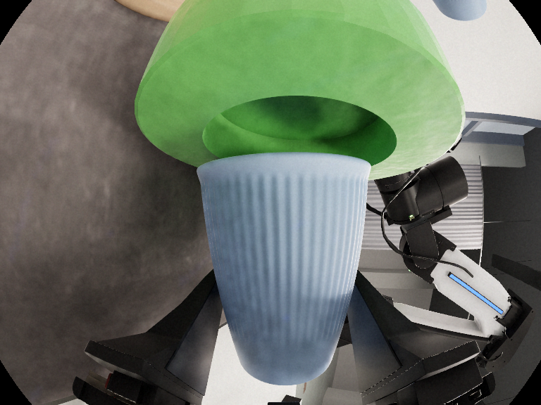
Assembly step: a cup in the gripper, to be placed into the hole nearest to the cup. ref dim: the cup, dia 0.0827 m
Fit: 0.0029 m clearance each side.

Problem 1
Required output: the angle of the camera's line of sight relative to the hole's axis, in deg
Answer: 69
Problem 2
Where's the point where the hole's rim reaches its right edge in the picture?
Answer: (387, 157)
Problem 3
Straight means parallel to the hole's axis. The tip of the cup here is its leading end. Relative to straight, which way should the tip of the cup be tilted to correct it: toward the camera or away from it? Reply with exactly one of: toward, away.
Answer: away
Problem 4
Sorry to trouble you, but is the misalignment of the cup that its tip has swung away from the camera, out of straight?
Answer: No
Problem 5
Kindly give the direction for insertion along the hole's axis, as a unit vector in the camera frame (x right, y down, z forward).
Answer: [0.06, -0.99, 0.12]
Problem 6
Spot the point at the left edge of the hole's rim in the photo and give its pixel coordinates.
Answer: (208, 150)
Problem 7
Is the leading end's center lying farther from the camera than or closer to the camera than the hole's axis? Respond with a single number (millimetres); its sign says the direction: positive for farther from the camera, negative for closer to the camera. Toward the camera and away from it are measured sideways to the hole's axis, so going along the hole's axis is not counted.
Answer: 6.5
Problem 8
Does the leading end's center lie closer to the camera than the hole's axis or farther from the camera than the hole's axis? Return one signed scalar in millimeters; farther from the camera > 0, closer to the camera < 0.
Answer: 6.5
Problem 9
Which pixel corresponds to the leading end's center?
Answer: (283, 168)
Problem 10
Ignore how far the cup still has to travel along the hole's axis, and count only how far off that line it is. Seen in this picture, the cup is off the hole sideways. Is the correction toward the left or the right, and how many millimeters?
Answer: Toward the right, 7.2 mm
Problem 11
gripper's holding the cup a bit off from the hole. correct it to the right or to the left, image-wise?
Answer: to the right
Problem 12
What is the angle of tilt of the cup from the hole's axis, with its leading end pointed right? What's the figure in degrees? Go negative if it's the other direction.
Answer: -4
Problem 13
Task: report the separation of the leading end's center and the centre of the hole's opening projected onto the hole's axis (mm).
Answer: 7.0
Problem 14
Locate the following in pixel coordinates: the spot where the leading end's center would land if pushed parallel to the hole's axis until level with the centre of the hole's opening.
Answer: (284, 155)
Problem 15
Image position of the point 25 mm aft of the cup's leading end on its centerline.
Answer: (284, 219)
